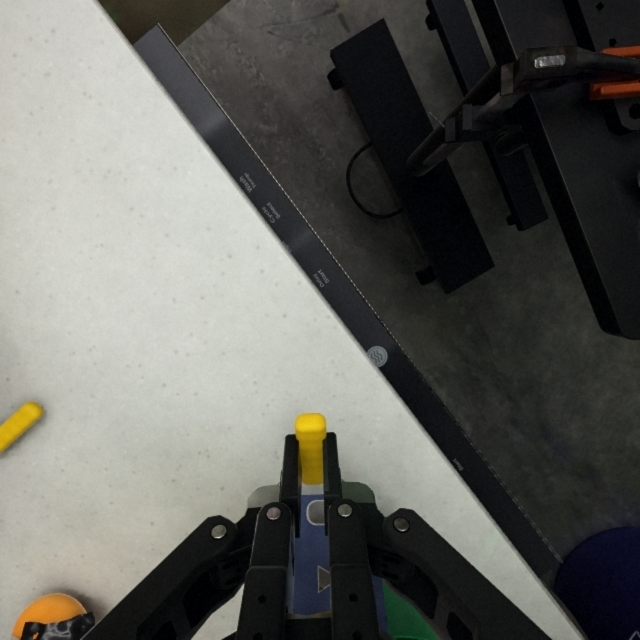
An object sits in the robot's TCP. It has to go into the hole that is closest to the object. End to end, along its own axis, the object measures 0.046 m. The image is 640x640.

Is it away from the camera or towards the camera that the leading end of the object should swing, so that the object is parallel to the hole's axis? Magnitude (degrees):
2 degrees away
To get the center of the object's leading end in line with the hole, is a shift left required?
no
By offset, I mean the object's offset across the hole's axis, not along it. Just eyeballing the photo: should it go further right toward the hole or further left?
It should go further right.
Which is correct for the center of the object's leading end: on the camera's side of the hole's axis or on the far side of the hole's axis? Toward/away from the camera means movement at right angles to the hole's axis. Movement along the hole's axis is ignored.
camera's side
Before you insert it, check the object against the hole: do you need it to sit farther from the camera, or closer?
Farther
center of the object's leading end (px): (313, 478)
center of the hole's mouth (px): (323, 512)
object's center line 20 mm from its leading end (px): (312, 454)
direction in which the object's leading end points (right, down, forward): [0.02, 0.81, 0.58]
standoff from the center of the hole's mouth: 43.0 mm
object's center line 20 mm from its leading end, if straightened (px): (312, 455)
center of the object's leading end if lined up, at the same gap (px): (322, 471)
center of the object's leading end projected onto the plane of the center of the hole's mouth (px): (315, 519)
